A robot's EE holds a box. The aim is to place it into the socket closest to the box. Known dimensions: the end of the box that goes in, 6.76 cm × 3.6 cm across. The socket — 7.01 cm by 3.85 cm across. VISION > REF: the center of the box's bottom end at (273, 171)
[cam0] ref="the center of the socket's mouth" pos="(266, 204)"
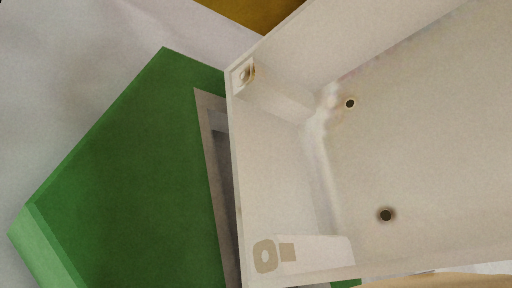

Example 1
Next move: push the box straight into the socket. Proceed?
Not yet. Swing the box's tail end 3° up in the image, pivoting on its leading end. Twist it 6° counterclockwise, as seen from its tail end. Shift the box 8.7 mm down in the image and 1.8 mm away from the camera. Then slide it straight in.

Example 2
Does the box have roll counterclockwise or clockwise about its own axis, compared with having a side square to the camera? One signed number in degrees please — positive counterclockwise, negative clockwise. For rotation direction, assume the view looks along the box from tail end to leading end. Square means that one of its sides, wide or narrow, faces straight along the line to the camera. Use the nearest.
-26
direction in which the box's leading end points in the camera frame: [-0.69, 0.40, 0.61]
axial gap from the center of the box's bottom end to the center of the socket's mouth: 10.2 mm
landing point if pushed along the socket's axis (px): (252, 183)
